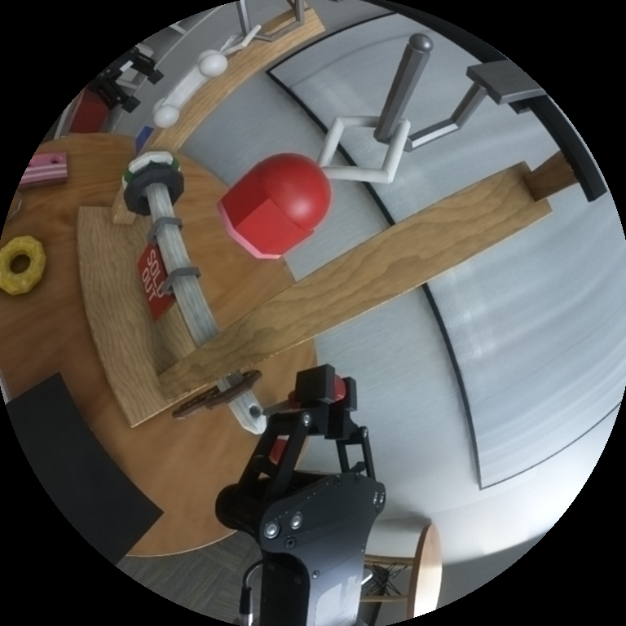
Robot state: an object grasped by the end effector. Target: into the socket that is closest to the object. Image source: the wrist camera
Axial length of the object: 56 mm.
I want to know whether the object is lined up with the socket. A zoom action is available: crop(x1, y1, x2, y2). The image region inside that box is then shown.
crop(230, 380, 330, 480)
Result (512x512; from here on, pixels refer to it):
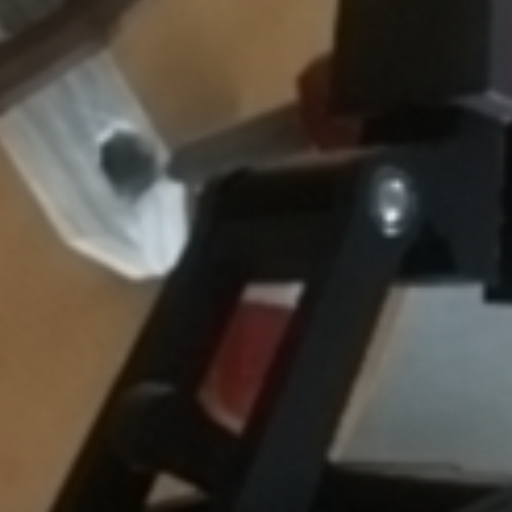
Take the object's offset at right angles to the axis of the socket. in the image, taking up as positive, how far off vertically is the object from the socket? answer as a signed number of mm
-3 mm
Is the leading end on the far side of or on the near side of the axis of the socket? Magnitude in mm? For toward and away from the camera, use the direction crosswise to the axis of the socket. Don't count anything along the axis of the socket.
far side, 2 mm
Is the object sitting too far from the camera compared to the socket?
Yes
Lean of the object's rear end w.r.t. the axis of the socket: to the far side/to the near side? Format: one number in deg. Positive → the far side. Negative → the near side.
1.0
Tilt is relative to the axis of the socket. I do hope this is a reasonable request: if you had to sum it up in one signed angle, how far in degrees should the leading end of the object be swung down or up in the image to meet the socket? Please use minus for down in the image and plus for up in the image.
+4.6°
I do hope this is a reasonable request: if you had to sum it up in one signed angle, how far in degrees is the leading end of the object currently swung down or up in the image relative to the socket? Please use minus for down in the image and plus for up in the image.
-4.6°
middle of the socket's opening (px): [128, 158]
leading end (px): [171, 173]
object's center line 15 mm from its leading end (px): [257, 143]
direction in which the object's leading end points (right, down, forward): [-0.79, 0.49, 0.38]
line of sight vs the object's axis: 44.6 deg
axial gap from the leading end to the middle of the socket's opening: 5 mm
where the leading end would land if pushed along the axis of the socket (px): [146, 178]
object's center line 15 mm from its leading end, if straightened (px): [258, 153]
